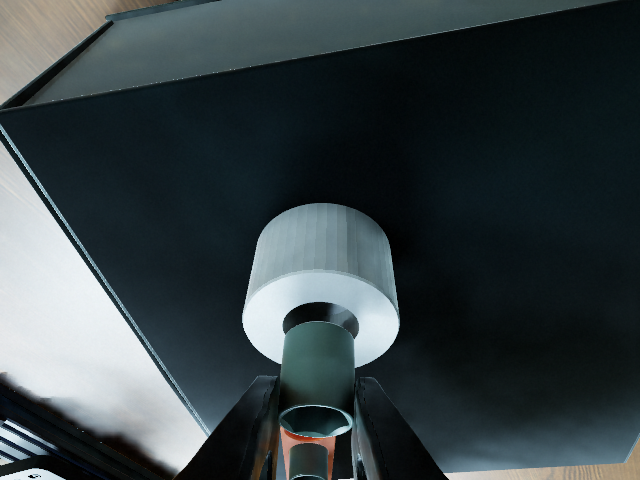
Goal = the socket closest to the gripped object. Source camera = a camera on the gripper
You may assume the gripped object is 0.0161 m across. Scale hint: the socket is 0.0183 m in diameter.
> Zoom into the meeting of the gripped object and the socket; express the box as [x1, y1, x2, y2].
[200, 230, 420, 450]
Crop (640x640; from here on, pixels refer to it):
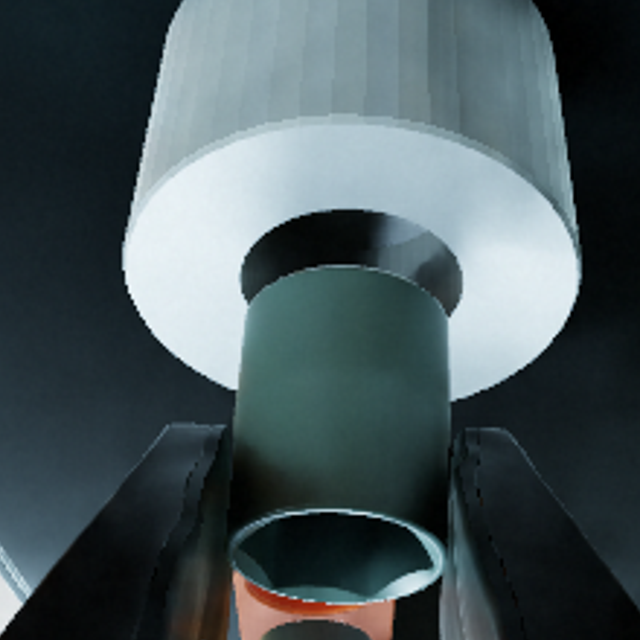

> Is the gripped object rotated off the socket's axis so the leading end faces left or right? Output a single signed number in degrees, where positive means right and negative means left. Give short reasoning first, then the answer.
Leading end at (346, 320)
10 mm back along its center line: (341, 437)
If it were straight, that would be at (342, 431)
The difference has a component of 0.9 px left
At about 13.63 px/mm, that's 0.9 / 13.63 = 0.1 mm
Its rear end leans asin(0.1 / 10) = 1° that way, so its leading end points right
Answer: 1

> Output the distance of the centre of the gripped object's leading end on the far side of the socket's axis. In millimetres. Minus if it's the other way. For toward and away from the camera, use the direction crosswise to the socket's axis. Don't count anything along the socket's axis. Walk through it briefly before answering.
Leading end at (346, 320), socket at (351, 284)
Gap along the axis ≈ 4.2 mm
Pushed straight in, it lands at (348, 278)
Its miss has a component of 6.0 px closer to the camera
Scale that way ≈ 7.86 px/mm
Offset = 6.0 / 7.86 = 0.8 mm
Answer: -0.8

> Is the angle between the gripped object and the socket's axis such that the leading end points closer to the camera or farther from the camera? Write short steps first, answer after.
If it were straight, the gripped object would be seen about 53° from end-on
It's seen about 58° from end-on
Its rear end leans 58 - 53 = 5° farther from the camera, so its leading end points closer to the camera
Answer: closer

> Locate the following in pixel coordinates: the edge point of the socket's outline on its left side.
(239, 280)

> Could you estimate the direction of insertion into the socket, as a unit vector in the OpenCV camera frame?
[0.03, -0.65, 0.76]

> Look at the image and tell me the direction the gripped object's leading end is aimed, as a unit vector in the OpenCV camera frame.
[0.04, -0.71, 0.71]

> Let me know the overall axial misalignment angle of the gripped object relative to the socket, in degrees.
5
